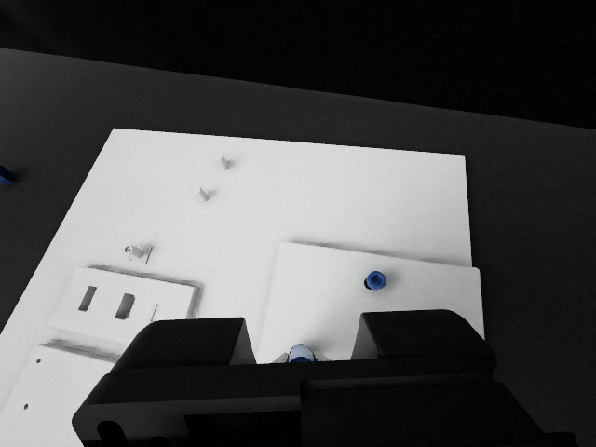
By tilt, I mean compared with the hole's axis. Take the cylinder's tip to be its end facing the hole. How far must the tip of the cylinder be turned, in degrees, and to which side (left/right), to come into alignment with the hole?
6 degrees, right
